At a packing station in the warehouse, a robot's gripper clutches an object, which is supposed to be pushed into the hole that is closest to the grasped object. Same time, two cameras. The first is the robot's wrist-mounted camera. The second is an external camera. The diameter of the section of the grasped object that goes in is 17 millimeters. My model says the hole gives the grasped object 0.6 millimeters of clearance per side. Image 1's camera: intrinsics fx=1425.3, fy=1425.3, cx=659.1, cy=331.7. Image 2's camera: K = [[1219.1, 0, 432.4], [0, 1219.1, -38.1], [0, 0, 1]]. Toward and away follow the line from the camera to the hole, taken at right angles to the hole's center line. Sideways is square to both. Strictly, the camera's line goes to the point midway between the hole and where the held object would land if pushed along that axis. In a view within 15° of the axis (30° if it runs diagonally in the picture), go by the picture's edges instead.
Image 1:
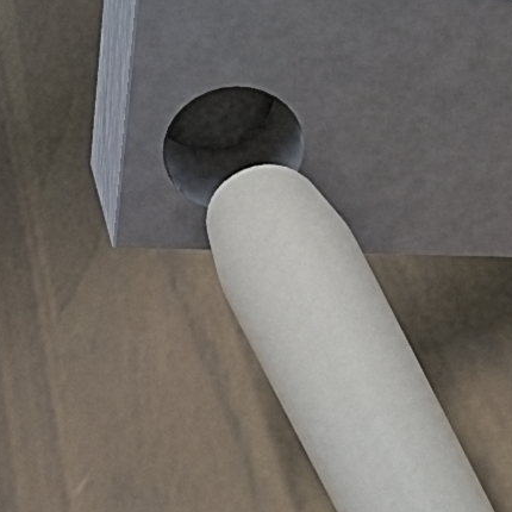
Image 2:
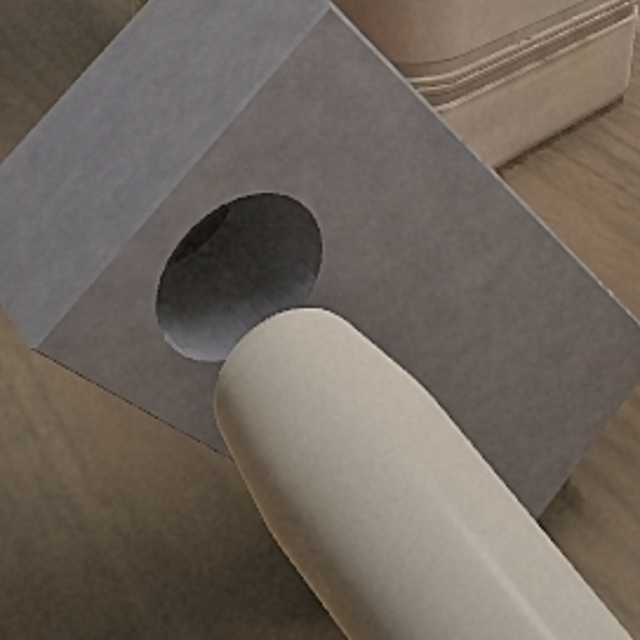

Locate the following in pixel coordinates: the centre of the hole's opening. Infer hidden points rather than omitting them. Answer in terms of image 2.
[242, 277]
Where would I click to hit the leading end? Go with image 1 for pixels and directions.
[257, 202]
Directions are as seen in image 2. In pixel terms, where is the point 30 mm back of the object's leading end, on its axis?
[463, 605]
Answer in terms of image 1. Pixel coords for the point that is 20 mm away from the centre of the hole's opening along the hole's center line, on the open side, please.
[266, 224]
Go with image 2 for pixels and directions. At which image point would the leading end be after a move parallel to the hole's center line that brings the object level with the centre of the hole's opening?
[230, 313]
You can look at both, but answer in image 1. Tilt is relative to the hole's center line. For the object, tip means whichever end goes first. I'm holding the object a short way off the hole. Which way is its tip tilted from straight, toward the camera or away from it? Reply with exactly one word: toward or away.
toward
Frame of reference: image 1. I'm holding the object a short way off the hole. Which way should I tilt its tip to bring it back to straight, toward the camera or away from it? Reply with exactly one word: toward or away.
away
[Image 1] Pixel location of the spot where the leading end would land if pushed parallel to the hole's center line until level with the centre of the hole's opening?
[245, 173]
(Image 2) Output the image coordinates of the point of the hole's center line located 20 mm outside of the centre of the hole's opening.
[352, 393]
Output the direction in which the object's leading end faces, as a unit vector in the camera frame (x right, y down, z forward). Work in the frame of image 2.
[-0.58, -0.40, 0.71]
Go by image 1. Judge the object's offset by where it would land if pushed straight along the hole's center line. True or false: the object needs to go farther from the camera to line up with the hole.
False
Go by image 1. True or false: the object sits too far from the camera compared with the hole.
True
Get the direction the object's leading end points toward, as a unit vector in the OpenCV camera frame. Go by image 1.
[-0.46, -0.60, 0.66]
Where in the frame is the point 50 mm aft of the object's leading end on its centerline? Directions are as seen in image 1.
[385, 455]
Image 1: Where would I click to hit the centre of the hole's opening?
[234, 149]
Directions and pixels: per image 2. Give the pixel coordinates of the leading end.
[271, 358]
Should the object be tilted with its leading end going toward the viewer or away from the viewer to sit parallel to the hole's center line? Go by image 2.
Away
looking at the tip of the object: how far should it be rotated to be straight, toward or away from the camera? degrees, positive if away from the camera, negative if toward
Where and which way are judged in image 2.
+5°
